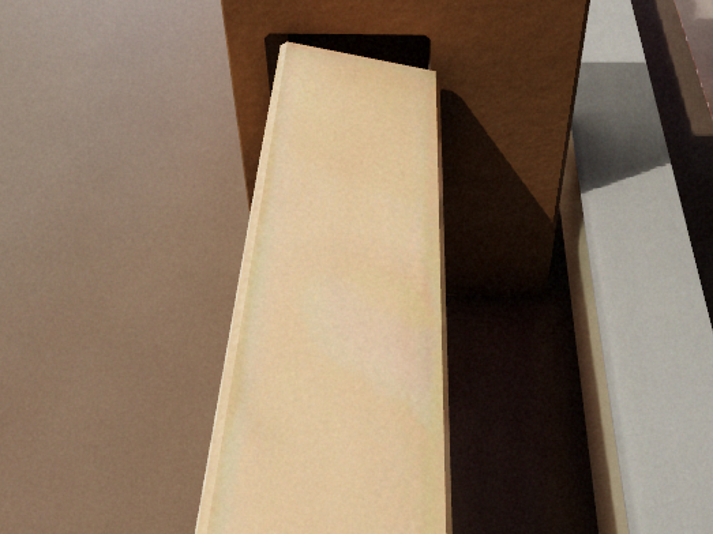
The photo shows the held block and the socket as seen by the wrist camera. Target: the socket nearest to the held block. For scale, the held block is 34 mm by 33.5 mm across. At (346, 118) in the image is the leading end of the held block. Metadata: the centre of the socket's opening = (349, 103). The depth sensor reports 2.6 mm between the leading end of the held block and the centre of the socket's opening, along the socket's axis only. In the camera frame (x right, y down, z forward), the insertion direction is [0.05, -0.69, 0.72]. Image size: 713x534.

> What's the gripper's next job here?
Turn the held block 13 degrees counterclockwise, as seen from its tail end. Shift the held block 2 mm toward the camera. Then push it straight in.
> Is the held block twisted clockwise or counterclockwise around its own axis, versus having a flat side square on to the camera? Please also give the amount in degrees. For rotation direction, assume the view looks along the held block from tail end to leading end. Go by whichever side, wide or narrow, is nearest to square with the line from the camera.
8 degrees clockwise
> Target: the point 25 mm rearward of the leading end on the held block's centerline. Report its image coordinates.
(339, 195)
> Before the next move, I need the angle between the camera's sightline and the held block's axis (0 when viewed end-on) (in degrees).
38
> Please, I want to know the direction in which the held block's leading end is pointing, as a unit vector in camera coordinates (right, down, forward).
[0.04, -0.70, 0.71]
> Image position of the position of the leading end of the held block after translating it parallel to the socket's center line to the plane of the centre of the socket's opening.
(346, 111)
